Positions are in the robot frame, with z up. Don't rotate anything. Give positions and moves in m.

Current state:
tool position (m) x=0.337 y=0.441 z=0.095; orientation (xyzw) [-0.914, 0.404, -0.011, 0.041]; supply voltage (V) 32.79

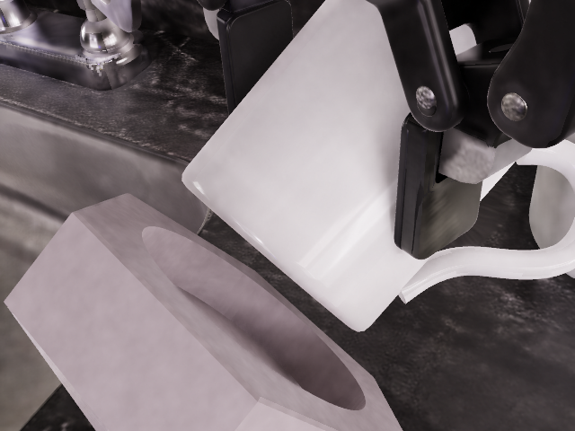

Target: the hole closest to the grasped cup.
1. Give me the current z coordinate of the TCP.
0.095 m
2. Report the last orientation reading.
[-0.914, 0.404, -0.011, 0.041]
